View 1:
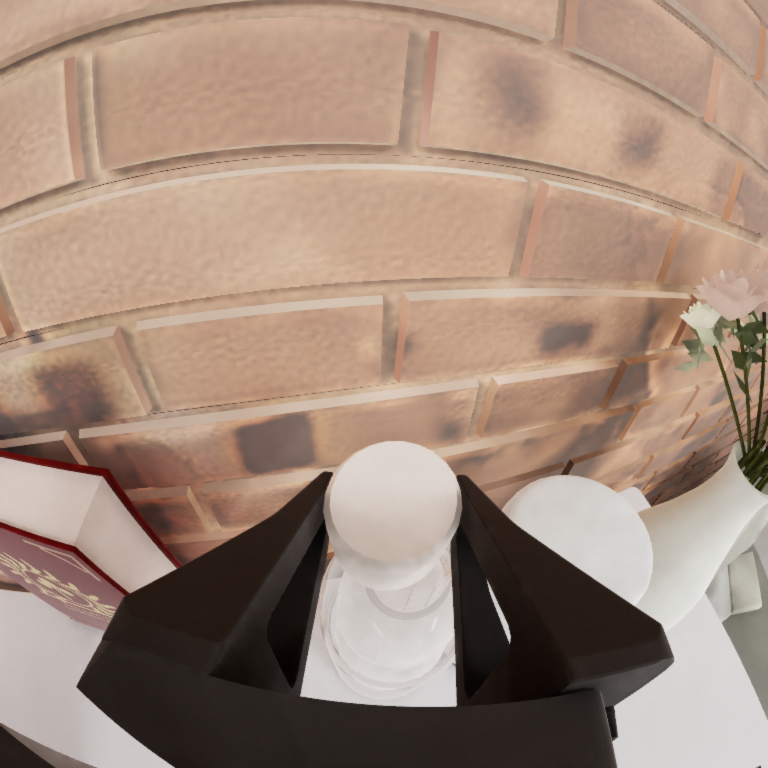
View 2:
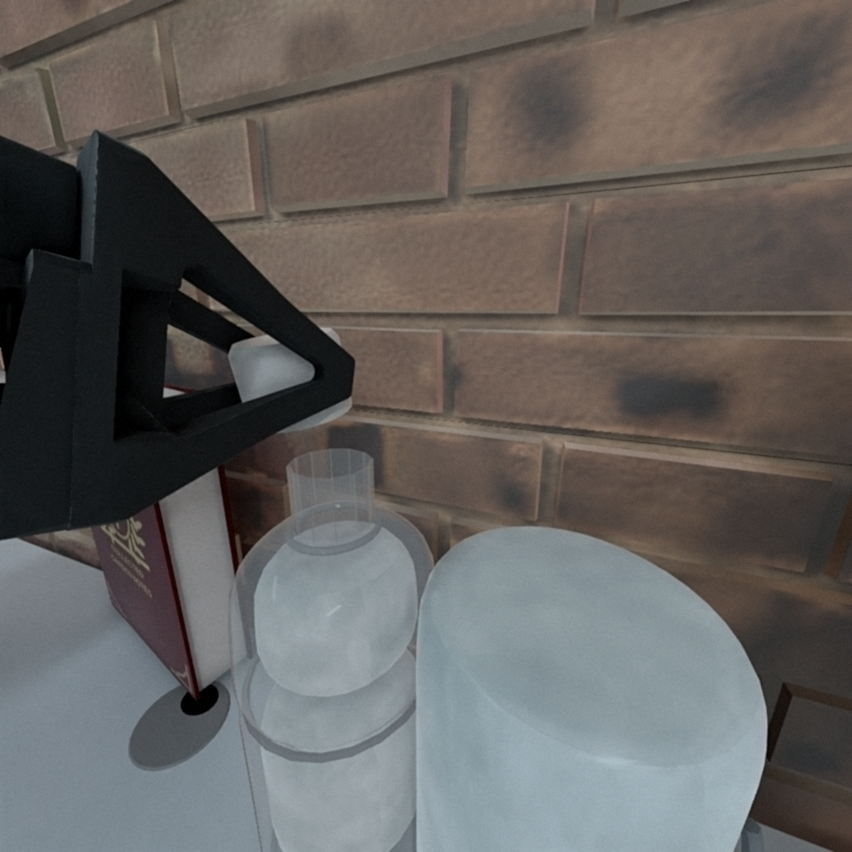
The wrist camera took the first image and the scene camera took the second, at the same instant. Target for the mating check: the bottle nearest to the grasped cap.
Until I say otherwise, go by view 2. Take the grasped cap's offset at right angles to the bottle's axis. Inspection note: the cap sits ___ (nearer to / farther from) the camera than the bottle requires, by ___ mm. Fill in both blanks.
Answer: Farther from, 7.5 mm

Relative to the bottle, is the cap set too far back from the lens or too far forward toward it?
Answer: Too far back from the lens, 7.5 mm.

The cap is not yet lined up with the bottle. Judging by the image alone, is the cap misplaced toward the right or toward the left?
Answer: Toward the left

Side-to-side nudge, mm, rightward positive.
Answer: 8.9 mm

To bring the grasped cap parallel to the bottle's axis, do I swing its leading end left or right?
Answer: Left

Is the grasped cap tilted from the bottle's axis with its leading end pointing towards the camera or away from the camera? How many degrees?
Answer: 4 deg away

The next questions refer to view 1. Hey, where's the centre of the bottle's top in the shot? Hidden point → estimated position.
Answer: (416, 550)

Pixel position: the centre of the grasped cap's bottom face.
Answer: (389, 533)

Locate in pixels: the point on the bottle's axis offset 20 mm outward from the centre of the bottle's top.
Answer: (424, 524)

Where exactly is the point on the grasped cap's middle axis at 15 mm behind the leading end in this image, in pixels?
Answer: (391, 517)

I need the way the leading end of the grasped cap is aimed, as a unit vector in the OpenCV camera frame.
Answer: [-0.03, 0.64, 0.77]

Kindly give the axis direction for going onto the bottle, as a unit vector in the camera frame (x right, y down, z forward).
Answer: [-0.06, 0.76, 0.64]

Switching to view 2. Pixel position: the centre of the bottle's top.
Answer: (330, 462)

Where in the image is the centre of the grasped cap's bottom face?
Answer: (302, 413)

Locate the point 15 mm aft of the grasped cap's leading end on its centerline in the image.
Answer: (292, 375)

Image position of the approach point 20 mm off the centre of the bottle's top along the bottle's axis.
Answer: (327, 412)

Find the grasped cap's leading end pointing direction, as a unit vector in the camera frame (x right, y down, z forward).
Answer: [0.12, 0.91, 0.39]

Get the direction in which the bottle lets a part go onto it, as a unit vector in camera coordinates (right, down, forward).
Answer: [-0.01, 0.96, 0.28]

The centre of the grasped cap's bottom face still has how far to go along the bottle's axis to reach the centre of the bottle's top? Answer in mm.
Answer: 18.4 mm

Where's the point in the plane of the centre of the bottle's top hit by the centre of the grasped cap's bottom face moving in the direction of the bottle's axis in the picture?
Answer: (306, 457)

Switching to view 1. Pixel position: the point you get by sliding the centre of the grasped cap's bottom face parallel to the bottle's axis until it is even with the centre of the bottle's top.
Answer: (385, 556)
